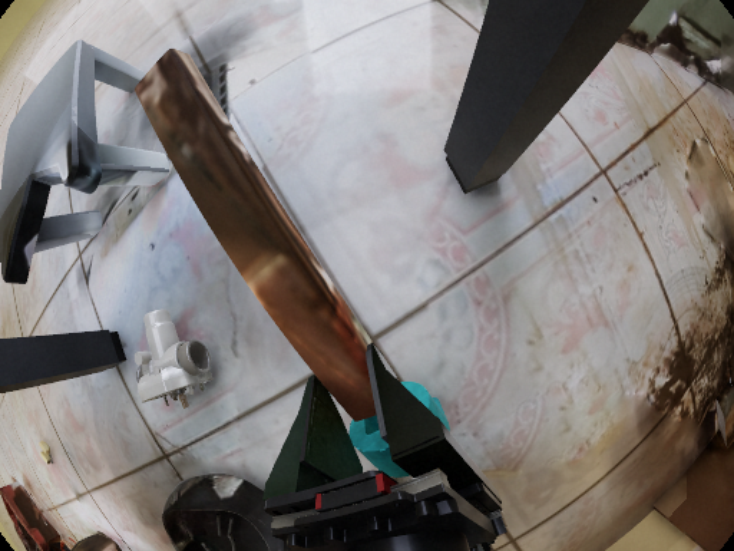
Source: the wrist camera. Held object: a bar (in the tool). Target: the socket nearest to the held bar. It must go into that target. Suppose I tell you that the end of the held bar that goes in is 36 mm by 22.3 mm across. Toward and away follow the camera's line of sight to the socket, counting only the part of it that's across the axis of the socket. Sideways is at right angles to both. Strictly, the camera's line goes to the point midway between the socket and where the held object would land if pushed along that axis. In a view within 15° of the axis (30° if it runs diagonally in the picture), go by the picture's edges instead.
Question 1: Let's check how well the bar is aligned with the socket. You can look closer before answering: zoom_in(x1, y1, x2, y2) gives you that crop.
zoom_in(230, 220, 510, 500)
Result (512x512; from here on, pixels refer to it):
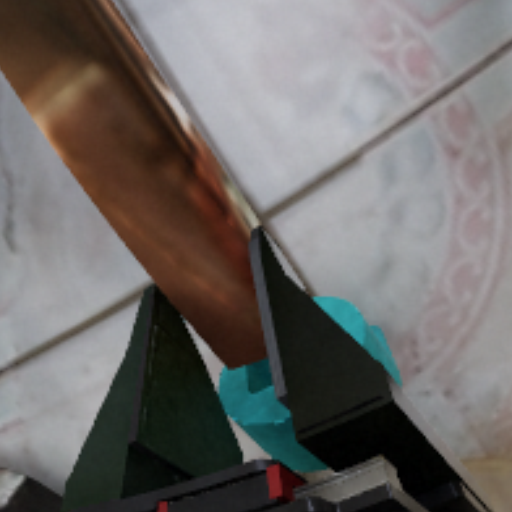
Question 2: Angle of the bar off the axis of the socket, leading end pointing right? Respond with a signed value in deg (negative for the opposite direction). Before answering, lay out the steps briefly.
Leading end at (271, 335)
50 mm back along its center line: (193, 234)
If it were straight, that would be at (192, 234)
The difference has a component of 1.2 px right
At about 3.08 px/mm, that's 1.2 / 3.08 = 0.4 mm
Its tail end leans asin(0.4 / 50) = 0° that way
So: 0
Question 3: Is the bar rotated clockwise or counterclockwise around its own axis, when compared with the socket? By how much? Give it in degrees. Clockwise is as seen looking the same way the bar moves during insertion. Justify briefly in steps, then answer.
Across its leading end, its midline runs from (229, 350) to (316, 318)
Matched to the socket, that would run from (229, 357) to (315, 312)
So it's rolled about 12° clockwise
So: clockwise, 12°
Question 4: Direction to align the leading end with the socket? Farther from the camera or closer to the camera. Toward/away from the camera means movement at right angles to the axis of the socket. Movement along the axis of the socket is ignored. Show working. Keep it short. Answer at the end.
Leading end at (271, 335), socket at (287, 355)
Gap along the axis ≈ 17.0 mm
Pushed straight in, it lands at (295, 364)
Its miss has a component of 11.3 px closer to the camera
Scale that way ≈ 1.57 px/mm
Offset = 11.3 / 1.57 = 7.2 mm
So: farther
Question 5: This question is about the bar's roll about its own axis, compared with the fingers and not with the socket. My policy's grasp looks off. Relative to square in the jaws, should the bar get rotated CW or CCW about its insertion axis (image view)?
CCW
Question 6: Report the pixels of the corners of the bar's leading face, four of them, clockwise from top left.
(233, 330), (316, 298), (316, 340), (225, 372)
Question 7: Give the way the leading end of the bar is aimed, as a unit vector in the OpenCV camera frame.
[0.52, 0.82, 0.25]
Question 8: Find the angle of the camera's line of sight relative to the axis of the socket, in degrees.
53°
